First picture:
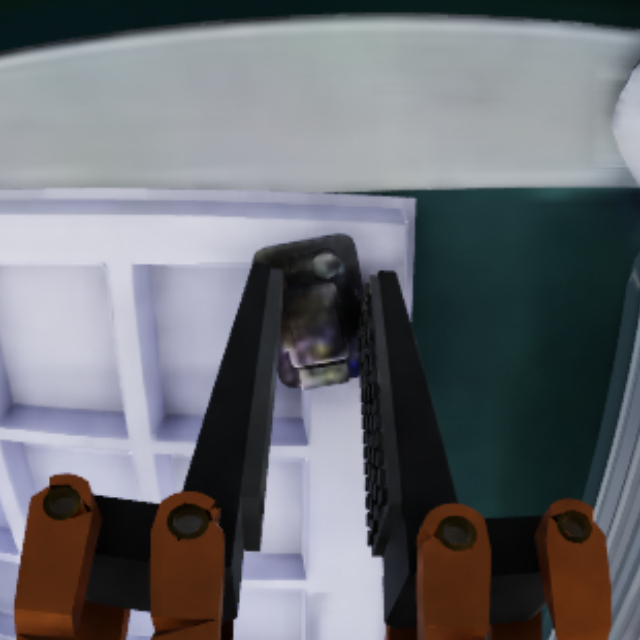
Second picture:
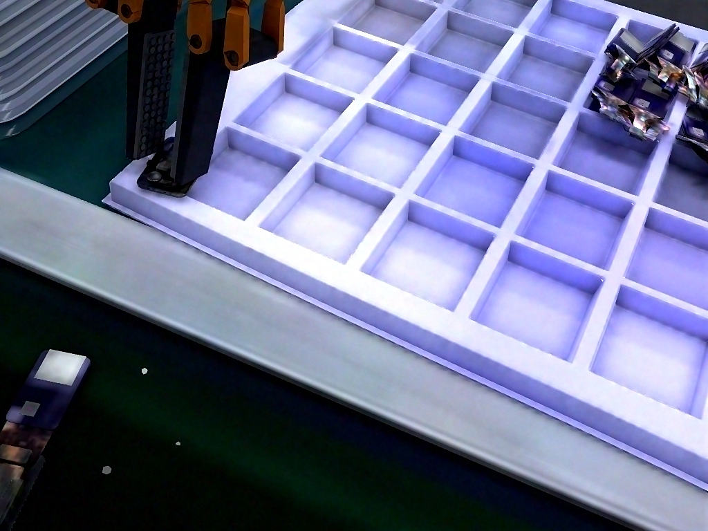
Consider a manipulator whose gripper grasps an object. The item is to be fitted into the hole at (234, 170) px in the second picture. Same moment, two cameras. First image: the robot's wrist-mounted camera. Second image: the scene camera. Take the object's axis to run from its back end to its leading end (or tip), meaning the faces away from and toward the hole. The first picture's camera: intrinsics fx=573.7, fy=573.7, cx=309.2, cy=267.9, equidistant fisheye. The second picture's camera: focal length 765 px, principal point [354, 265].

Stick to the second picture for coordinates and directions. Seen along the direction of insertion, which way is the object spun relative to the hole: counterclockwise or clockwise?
It's spun counterclockwise.
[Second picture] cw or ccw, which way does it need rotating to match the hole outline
cw
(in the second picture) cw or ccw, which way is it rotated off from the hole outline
ccw
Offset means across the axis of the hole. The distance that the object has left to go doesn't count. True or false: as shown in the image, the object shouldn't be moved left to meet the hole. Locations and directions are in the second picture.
True
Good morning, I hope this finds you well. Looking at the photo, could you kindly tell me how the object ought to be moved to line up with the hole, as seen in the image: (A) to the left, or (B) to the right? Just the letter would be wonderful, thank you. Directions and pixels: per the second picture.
B
